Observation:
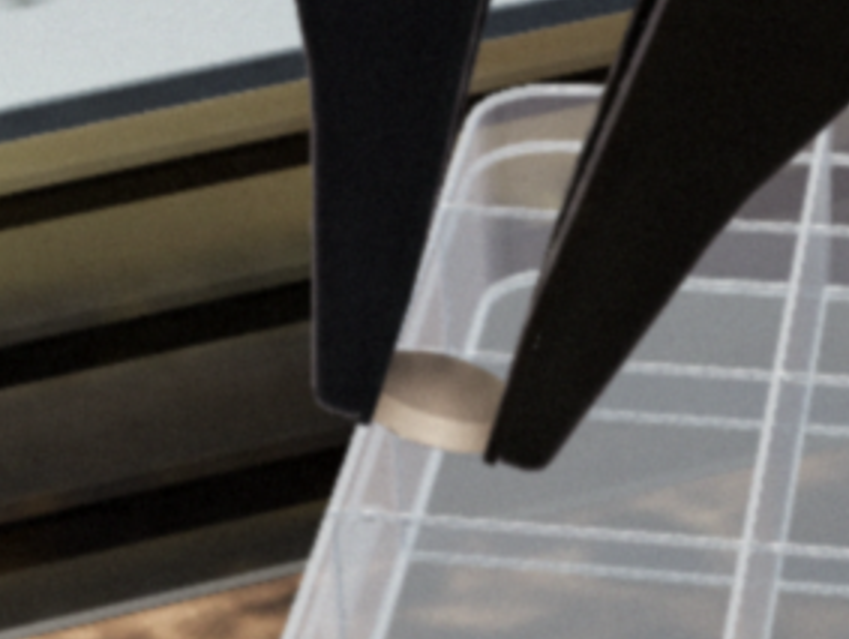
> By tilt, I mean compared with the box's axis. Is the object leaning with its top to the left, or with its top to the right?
Top to the right
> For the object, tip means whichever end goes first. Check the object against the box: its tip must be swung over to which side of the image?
Right
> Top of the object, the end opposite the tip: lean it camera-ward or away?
Camera-ward
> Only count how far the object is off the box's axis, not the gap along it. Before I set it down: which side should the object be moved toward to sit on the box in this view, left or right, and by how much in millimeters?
Right, 9.7 millimeters
